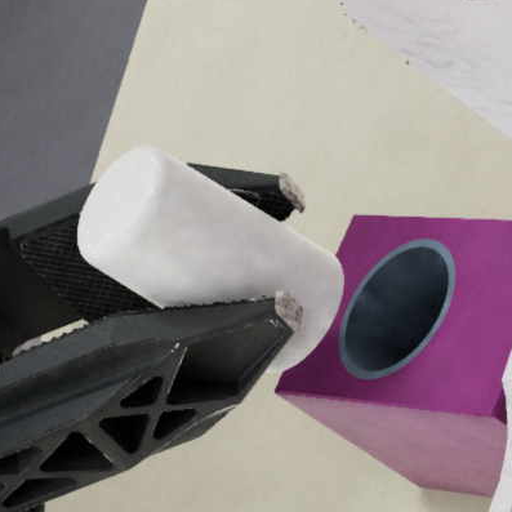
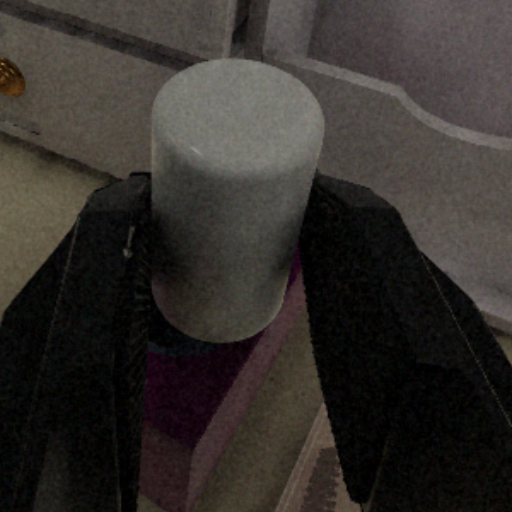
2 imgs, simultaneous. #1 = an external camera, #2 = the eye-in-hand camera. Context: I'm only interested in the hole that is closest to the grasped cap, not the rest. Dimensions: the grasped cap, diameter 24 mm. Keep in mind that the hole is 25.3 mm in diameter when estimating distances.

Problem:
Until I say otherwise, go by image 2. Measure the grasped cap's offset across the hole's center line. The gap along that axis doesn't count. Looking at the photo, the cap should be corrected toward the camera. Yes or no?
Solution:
No
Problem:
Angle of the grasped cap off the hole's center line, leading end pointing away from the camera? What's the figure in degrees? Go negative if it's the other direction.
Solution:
3
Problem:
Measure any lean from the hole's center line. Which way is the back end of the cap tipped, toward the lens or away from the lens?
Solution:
Toward the lens
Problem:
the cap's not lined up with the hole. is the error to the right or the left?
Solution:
to the right
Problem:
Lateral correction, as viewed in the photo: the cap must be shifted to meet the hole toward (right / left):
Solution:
Left
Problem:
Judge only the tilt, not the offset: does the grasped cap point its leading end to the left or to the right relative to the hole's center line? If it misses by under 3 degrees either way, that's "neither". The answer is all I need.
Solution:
neither
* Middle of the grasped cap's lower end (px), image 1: x=298, y=312
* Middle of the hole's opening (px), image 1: x=396, y=308
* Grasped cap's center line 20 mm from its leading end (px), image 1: x=214, y=261
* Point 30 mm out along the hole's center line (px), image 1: x=279, y=228
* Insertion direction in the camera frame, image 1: [0.70, 0.49, 0.52]
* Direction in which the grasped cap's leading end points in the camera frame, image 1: [0.74, 0.47, 0.49]
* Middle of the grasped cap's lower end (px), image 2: x=218, y=281
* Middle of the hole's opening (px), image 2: x=181, y=292
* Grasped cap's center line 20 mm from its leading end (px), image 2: x=226, y=212
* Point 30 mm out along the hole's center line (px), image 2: x=187, y=194
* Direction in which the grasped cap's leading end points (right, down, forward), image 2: [-0.06, 0.71, 0.70]
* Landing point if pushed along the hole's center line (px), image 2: x=212, y=329
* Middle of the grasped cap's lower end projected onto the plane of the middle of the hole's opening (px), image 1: x=361, y=355
